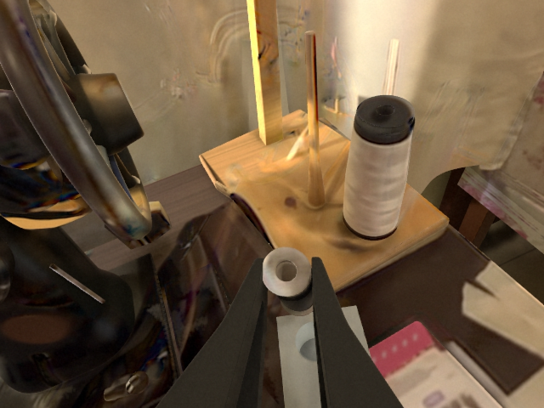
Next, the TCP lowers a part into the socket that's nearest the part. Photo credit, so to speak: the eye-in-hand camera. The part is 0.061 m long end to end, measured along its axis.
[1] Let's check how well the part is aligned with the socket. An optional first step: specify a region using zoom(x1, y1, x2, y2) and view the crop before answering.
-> zoom(140, 108, 440, 408)
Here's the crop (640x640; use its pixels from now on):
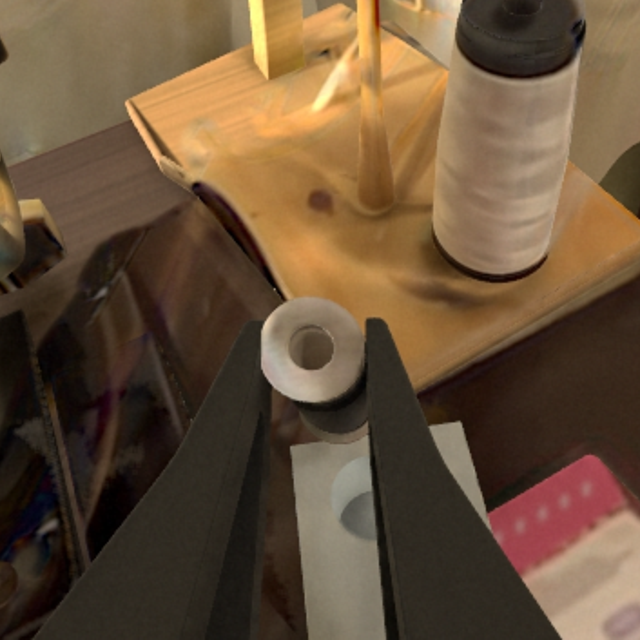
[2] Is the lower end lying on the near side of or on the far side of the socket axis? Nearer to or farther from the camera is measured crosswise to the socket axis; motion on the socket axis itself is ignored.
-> Far side
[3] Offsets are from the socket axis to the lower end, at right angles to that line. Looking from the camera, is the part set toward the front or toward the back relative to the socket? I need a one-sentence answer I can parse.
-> It is set toward the back.
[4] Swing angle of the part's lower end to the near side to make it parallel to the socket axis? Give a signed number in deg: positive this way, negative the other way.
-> 20
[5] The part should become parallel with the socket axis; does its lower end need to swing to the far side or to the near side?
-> Near side
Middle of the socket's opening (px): (374, 496)
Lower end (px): (339, 403)
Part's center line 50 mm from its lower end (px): (315, 363)
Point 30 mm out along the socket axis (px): (368, 448)
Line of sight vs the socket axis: 21 deg
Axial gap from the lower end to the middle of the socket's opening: 35 mm
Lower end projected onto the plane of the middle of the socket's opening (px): (349, 463)
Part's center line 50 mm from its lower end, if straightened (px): (316, 278)
